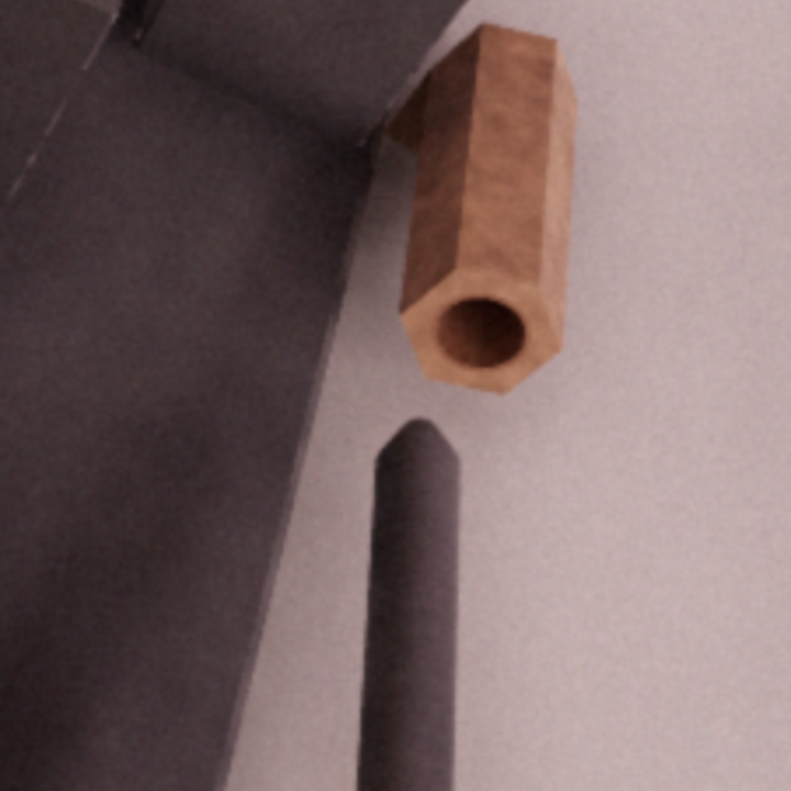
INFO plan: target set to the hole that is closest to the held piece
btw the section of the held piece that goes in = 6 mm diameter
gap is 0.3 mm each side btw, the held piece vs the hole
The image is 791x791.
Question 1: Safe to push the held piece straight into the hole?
No. Tilt the held piece's tail end 3° left, pivoting on its leading end. Shift the held piece 3.7 mm right and 1.8 mm away from the camera. Then push it straight in.
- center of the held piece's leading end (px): (420, 429)
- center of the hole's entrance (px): (480, 333)
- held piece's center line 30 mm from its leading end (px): (406, 745)
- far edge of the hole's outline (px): (477, 367)
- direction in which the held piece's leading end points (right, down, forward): [0.04, -0.64, 0.76]
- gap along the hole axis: 13.8 mm
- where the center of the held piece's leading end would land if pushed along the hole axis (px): (433, 309)
